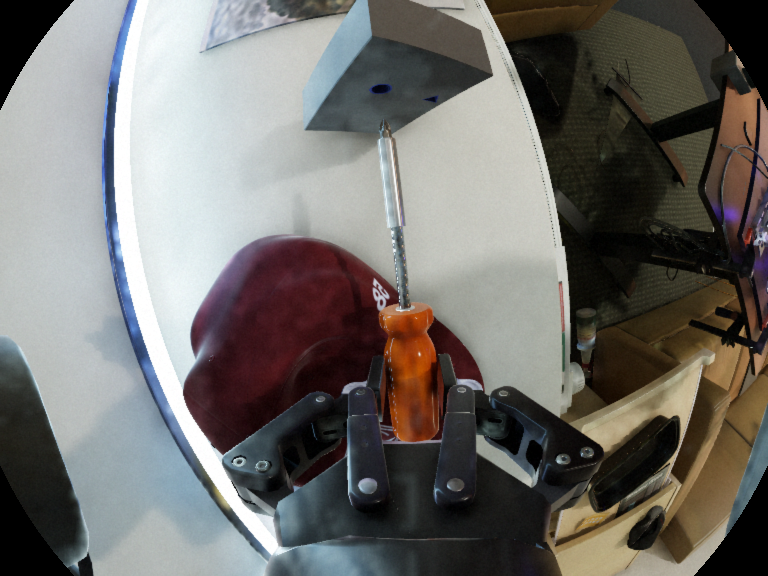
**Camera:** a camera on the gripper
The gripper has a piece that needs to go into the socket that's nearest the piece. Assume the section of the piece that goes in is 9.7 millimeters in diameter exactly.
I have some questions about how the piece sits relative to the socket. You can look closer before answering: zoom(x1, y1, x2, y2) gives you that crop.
zoom(340, 60, 460, 180)
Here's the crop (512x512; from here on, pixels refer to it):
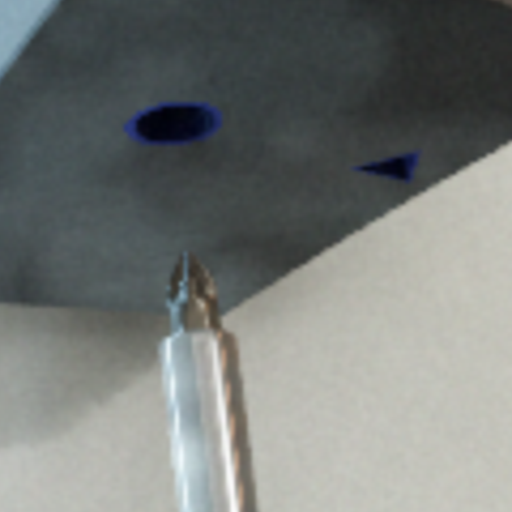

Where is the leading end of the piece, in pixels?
(186, 253)

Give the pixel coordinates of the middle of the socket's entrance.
(174, 124)

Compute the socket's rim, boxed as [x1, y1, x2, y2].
[134, 105, 215, 142]

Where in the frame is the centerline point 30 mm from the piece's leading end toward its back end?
(214, 473)

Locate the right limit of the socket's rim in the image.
(215, 120)

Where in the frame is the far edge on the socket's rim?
(177, 141)

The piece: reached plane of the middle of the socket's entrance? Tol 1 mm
no

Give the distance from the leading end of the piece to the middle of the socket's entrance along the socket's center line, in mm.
18.3 mm

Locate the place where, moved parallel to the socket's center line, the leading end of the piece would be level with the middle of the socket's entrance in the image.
(173, 132)

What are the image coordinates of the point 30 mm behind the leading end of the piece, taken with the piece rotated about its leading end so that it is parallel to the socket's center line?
(211, 473)

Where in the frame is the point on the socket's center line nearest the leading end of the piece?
(189, 245)

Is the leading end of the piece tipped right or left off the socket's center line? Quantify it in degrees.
left, 1°

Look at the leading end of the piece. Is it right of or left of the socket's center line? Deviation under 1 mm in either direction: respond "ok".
ok

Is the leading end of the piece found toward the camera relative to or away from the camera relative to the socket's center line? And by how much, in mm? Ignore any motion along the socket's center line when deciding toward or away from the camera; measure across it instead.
away, 2.5 mm

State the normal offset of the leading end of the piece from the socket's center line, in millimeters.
2.5 mm
